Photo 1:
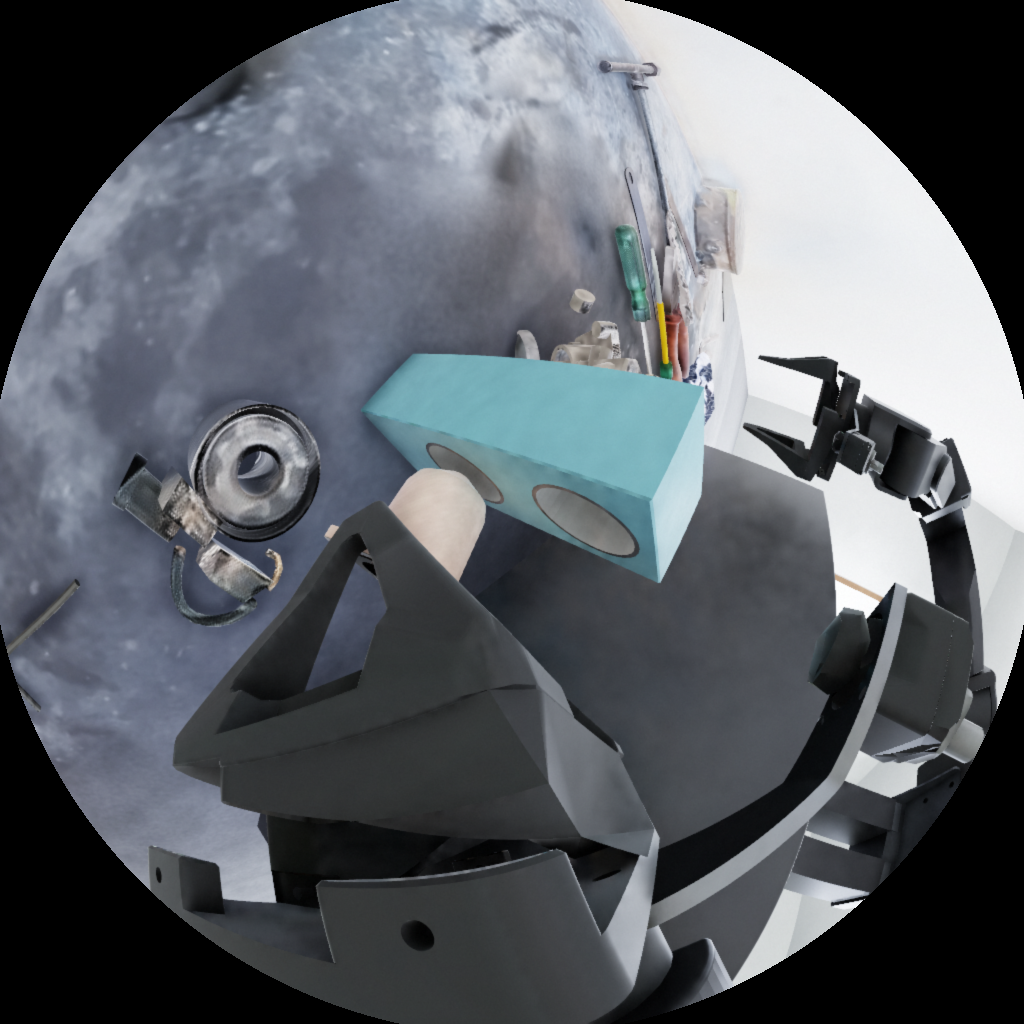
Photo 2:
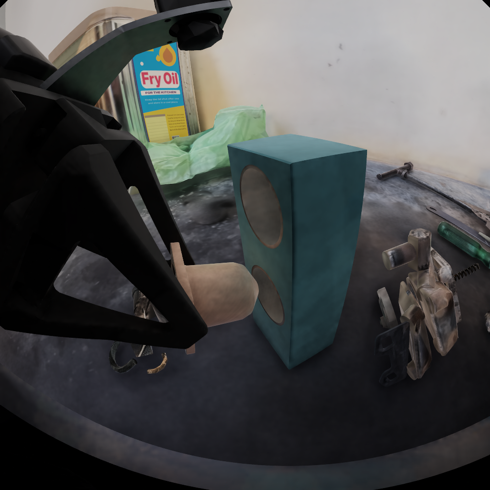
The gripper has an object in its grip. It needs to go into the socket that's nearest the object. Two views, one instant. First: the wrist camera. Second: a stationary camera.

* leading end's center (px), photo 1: [458, 479]
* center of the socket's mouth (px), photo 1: [464, 474]
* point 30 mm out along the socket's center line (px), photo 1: [416, 539]
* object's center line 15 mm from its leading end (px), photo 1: [438, 513]
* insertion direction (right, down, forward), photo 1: [0.55, -0.80, 0.25]
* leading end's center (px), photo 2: [255, 287]
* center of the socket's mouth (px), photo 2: [266, 295]
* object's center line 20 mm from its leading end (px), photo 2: [219, 293]
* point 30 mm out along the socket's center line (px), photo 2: [215, 318]
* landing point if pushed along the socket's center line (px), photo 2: [261, 284]
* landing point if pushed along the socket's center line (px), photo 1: [465, 469]
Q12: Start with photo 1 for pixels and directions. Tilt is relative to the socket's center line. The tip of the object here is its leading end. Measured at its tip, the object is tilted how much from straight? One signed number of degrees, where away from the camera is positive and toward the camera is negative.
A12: +13°
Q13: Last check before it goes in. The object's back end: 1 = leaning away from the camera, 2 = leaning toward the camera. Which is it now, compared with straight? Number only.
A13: 2
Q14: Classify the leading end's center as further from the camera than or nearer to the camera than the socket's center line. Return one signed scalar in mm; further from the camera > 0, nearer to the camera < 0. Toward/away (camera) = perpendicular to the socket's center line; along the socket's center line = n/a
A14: -7
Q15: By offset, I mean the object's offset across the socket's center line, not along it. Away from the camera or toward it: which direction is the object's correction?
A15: Away from the camera.
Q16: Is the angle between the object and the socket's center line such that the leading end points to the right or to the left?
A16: left
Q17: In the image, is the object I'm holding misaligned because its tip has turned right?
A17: No
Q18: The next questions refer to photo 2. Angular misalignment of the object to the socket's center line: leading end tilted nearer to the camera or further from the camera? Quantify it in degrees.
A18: 8° further
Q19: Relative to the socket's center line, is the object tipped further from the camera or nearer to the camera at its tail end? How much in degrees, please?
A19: 8° nearer
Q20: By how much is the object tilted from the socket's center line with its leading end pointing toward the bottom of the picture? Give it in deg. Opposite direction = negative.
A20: 13
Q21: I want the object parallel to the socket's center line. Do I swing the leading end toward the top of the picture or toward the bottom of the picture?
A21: up
